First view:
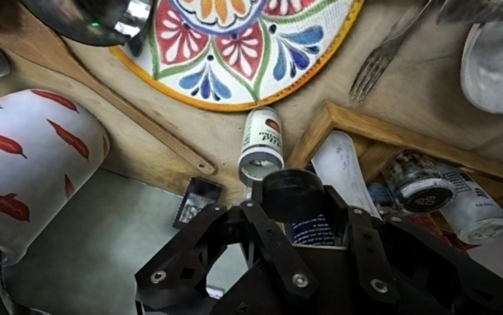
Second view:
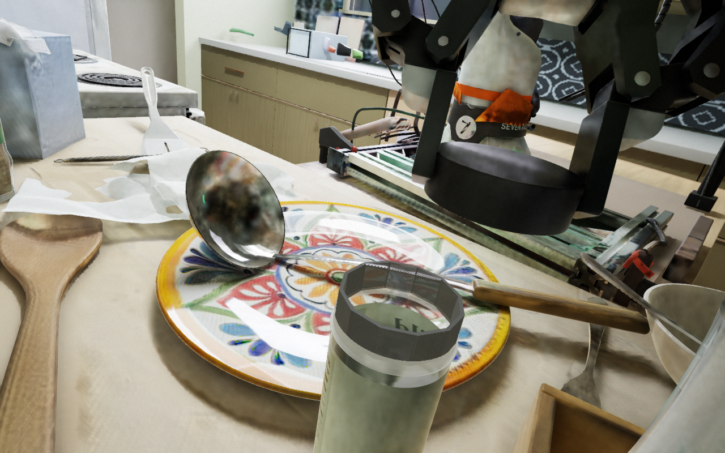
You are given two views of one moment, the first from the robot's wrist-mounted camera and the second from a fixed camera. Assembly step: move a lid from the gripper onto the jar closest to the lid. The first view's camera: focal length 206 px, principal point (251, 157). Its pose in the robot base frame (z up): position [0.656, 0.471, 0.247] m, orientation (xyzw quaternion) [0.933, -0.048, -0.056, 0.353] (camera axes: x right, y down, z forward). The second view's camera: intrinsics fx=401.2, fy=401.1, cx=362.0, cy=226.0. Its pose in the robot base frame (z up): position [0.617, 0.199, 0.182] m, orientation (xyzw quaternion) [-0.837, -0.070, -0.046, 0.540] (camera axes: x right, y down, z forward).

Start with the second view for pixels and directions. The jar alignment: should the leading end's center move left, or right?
left
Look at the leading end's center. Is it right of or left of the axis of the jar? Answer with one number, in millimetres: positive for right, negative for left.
+23
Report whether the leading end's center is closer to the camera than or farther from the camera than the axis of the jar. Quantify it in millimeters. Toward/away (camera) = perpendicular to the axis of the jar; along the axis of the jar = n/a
23 mm farther
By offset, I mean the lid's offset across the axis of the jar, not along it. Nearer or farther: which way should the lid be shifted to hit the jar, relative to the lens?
Nearer
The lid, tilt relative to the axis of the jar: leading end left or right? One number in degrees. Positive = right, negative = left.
-1
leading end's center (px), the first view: (290, 189)
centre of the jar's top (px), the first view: (260, 175)
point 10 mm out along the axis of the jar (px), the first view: (259, 183)
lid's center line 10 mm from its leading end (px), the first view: (291, 199)
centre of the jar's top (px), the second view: (402, 292)
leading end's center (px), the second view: (493, 203)
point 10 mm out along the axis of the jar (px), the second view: (407, 268)
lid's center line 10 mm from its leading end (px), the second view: (502, 177)
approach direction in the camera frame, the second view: [-0.15, 0.90, 0.41]
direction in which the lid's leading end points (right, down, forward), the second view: [-0.17, 0.89, 0.41]
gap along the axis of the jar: 33 mm
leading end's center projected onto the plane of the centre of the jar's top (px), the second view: (469, 280)
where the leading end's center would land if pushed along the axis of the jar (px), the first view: (287, 162)
